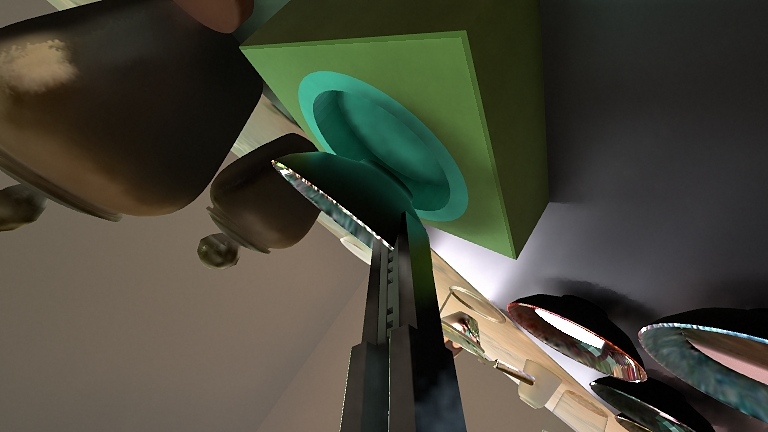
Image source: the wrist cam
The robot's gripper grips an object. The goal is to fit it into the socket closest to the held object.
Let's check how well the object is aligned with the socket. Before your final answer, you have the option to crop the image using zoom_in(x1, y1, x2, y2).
zoom_in(250, 0, 510, 260)
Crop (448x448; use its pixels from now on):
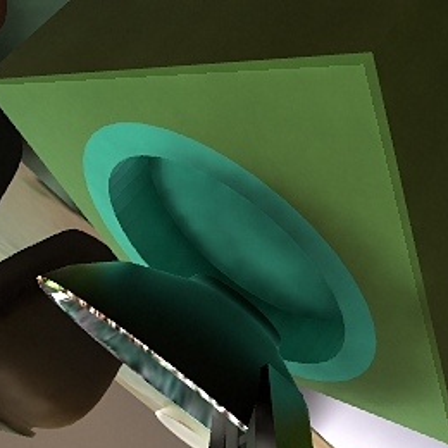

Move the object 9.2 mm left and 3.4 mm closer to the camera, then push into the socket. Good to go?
No. Tilt the object's tail end 7° closer to the camera, pivoting on its leading end. Then make that move, and guide it straight in.

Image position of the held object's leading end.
(237, 310)

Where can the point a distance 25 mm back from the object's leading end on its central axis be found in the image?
(178, 385)

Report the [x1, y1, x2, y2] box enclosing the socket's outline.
[108, 156, 344, 363]

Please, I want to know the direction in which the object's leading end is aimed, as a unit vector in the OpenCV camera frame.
[0.61, -0.78, 0.16]

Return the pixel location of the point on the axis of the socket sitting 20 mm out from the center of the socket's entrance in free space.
(174, 332)

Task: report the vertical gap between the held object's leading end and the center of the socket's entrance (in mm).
3.9 mm

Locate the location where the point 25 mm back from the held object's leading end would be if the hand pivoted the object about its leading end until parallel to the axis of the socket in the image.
(180, 384)

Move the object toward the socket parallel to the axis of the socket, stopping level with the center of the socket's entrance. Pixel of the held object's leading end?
(245, 299)

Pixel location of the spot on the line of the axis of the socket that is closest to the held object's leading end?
(212, 285)

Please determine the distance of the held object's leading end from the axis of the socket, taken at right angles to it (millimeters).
9.7 mm
